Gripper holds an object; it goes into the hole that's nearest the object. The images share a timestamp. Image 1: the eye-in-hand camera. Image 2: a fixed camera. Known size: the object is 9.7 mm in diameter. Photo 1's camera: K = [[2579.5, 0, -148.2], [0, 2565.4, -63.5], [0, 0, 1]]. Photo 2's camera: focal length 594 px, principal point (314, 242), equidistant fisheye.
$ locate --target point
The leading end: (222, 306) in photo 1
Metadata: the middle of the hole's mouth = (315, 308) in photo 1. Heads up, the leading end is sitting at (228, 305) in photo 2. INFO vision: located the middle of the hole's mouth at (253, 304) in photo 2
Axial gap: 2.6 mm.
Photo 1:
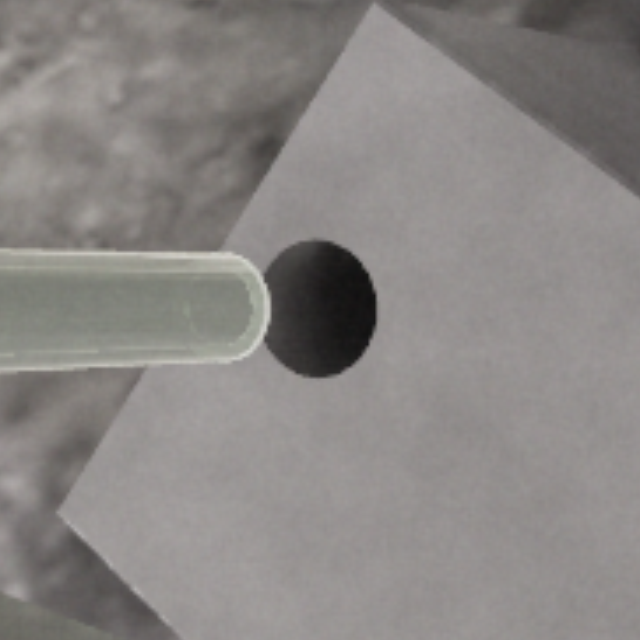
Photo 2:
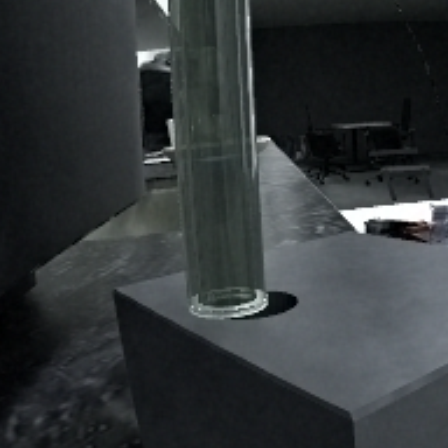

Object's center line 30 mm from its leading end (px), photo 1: (27, 310)
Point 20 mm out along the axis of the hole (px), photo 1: (190, 304)
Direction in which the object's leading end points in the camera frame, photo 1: [0.64, 0.10, 0.76]
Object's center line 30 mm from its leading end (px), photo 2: (211, 57)
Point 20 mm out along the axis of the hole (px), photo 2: (238, 157)
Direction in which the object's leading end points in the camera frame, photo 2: [0.05, 0.98, 0.20]
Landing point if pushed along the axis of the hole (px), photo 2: (230, 324)
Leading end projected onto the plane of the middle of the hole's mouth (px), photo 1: (238, 307)
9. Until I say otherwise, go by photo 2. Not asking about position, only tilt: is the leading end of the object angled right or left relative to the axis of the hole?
Left
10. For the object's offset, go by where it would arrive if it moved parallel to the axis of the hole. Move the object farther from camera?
Yes
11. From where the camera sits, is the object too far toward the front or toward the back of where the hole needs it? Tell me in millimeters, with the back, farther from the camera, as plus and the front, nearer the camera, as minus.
-7.3 mm
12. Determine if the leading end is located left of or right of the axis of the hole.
Left
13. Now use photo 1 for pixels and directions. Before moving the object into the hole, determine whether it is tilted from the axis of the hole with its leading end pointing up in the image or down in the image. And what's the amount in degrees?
Up, 1°
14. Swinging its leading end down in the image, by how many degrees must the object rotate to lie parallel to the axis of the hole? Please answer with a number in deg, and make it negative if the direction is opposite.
1
